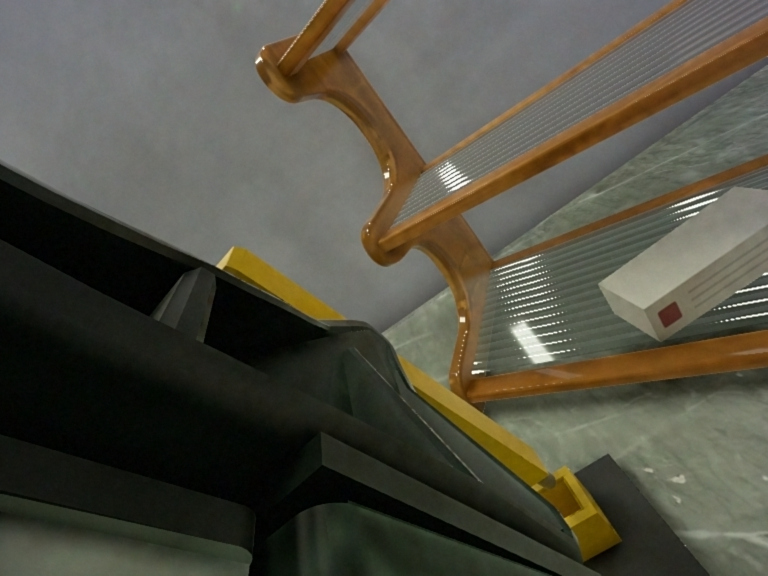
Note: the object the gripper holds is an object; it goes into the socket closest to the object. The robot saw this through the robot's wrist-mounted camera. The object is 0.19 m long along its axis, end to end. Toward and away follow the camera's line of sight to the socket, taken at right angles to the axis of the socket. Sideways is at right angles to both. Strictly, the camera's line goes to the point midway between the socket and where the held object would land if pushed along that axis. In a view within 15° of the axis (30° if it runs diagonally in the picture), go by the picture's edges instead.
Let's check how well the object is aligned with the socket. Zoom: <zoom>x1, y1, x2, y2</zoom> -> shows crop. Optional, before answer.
<zoom>490, 430, 620, 560</zoom>
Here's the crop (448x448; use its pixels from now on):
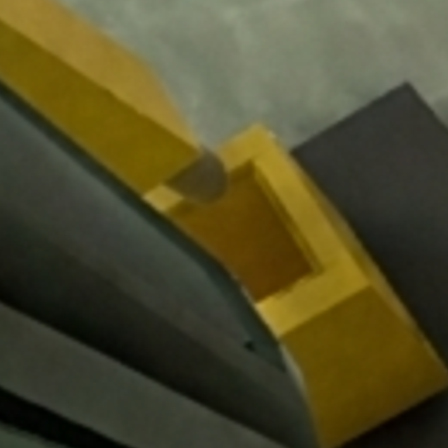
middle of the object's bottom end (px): [209, 181]
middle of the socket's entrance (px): [234, 242]
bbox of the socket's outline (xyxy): [156, 162, 320, 329]
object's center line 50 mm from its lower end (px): [31, 68]
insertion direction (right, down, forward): [0.62, 0.69, 0.37]
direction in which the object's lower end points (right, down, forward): [0.69, 0.55, 0.47]
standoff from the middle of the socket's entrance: 2.7 mm
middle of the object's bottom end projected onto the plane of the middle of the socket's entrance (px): [217, 190]
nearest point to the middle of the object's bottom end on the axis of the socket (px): [225, 233]
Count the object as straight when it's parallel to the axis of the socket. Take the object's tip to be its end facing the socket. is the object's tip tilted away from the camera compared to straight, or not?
yes
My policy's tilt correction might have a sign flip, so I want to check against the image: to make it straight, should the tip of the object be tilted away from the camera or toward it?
The tip should be tilted toward the camera.
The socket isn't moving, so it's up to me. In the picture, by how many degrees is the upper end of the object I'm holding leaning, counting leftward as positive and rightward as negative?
9°
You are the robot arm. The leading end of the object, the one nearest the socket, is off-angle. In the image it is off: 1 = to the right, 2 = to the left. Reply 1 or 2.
1
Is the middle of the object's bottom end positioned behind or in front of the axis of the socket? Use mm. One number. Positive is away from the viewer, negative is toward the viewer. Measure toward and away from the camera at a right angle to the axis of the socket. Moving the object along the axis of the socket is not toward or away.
6.8
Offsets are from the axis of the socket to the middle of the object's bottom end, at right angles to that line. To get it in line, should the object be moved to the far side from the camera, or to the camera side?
To the camera side, 6.8 mm.
